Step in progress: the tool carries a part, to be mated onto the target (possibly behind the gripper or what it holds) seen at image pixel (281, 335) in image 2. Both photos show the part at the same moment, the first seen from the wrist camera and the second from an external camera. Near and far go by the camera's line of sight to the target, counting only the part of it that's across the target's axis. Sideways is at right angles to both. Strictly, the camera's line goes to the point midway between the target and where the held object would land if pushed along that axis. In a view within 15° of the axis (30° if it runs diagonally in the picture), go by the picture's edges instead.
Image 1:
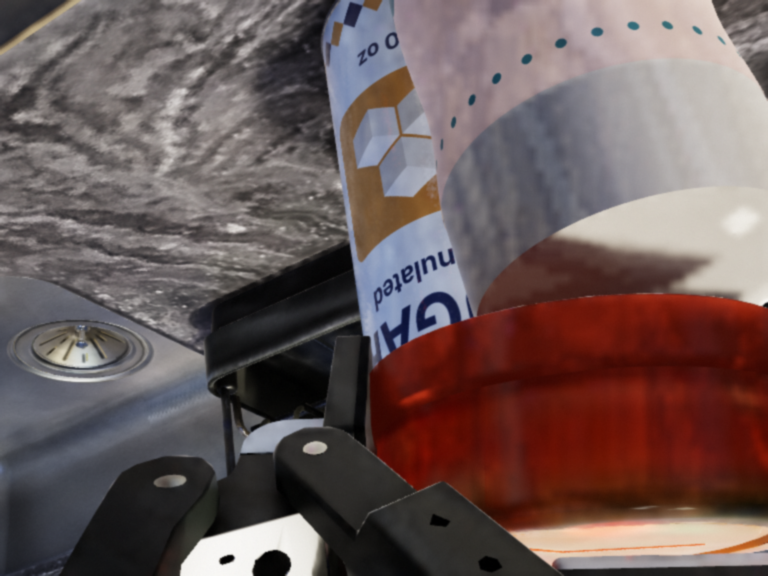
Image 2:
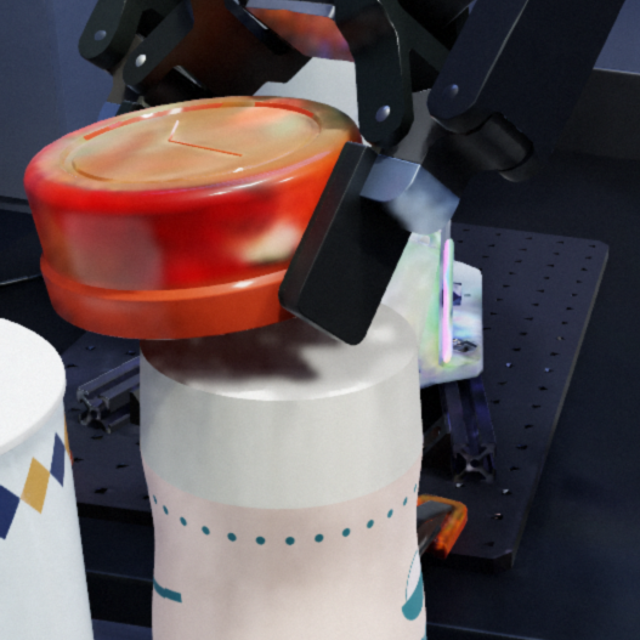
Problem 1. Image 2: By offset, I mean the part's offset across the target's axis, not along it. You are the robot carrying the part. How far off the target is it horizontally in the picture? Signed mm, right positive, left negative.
-12 mm
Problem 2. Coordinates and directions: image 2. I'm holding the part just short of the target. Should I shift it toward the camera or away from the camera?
I should shift it toward the camera.
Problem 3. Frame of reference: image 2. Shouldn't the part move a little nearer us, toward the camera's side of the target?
Yes
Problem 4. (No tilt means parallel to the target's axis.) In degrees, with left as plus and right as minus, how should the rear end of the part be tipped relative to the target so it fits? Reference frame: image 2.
-8.4°
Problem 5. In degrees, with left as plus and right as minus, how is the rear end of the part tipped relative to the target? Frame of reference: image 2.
+8.4°
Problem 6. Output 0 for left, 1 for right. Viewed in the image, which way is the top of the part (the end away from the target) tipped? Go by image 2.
0
